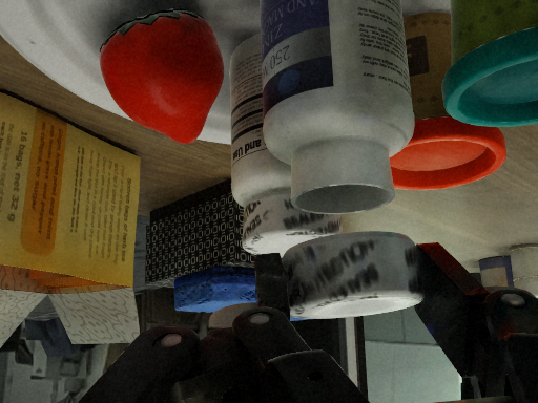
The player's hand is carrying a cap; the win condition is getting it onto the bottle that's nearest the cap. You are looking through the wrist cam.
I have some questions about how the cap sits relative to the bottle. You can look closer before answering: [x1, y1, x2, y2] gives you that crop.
[240, 120, 470, 350]
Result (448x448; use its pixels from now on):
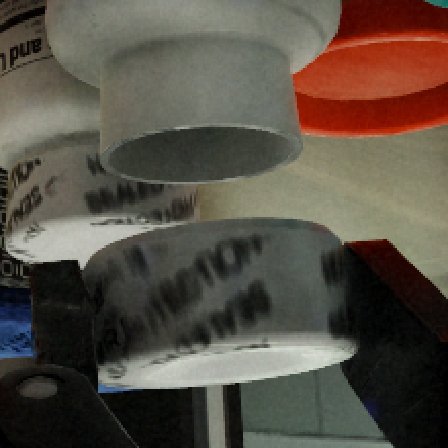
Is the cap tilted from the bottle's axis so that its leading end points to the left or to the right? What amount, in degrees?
left, 4°
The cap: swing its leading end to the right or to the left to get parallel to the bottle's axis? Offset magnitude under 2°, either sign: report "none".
right
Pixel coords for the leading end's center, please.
(209, 250)
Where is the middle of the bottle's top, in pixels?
(199, 157)
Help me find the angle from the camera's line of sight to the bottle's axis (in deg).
73°
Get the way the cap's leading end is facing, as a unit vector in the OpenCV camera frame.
[-0.08, -0.95, 0.31]
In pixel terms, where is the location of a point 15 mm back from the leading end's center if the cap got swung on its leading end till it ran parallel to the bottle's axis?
(215, 351)
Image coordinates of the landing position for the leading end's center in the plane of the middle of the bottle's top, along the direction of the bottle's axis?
(203, 156)
